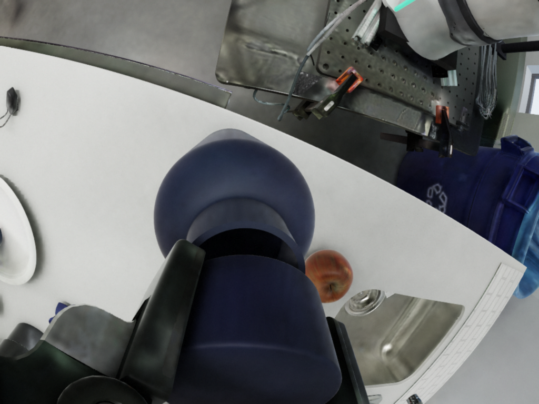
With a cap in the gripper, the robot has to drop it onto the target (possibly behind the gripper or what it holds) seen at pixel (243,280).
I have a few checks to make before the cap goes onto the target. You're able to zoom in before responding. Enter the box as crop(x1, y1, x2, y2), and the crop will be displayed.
crop(120, 124, 400, 404)
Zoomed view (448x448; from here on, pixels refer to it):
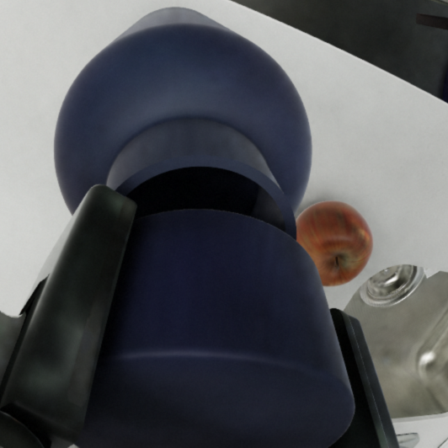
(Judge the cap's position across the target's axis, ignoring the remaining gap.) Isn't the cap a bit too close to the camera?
No
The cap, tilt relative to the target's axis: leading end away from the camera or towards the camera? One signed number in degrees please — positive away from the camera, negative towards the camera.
-5.7
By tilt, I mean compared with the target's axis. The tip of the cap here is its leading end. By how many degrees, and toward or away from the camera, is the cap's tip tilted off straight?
5.7 degrees, toward the camera.
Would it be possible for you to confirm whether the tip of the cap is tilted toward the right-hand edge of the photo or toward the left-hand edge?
It is tilted toward the right-hand edge.
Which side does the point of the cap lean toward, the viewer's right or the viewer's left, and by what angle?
The viewer's right, 6.9°
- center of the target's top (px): [197, 250]
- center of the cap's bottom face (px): [200, 302]
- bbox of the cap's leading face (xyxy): [81, 205, 320, 367]
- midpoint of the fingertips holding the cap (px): [210, 285]
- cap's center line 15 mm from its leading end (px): [199, 372]
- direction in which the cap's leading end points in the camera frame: [-0.05, -0.40, 0.91]
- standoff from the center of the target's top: 5.5 mm
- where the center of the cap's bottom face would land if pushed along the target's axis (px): [197, 283]
